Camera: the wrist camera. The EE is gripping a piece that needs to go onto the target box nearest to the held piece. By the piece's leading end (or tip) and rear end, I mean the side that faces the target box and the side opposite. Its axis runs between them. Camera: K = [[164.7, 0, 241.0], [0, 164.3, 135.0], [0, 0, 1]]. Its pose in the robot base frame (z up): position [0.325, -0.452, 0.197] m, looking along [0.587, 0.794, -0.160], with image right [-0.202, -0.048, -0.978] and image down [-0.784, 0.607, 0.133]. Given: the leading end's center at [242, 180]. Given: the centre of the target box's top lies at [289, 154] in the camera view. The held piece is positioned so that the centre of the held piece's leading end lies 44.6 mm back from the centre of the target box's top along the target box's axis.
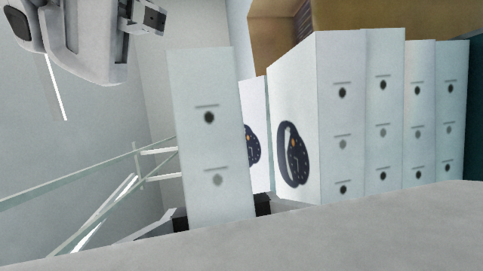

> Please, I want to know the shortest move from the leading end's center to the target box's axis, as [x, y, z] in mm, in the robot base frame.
[15.4, 0.4, 0.0]

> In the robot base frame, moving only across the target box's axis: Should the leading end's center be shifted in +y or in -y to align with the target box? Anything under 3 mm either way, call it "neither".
neither

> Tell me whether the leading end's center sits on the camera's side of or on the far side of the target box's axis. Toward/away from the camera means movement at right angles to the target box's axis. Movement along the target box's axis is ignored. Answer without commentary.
camera's side

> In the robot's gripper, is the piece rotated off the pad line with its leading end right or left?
right

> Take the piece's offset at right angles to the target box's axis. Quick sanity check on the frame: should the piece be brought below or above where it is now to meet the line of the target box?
Above

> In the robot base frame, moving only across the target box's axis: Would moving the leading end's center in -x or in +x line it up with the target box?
+x

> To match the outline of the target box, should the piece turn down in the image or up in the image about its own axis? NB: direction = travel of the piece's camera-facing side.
down

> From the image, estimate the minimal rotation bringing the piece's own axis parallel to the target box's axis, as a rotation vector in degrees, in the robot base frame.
[1, -1, 0]

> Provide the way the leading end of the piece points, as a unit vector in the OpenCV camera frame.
[0.98, -0.13, 0.14]

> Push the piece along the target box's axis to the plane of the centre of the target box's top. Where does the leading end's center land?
[296, 170]

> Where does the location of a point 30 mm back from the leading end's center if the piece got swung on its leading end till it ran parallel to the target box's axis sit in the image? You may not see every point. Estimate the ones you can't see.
[202, 187]
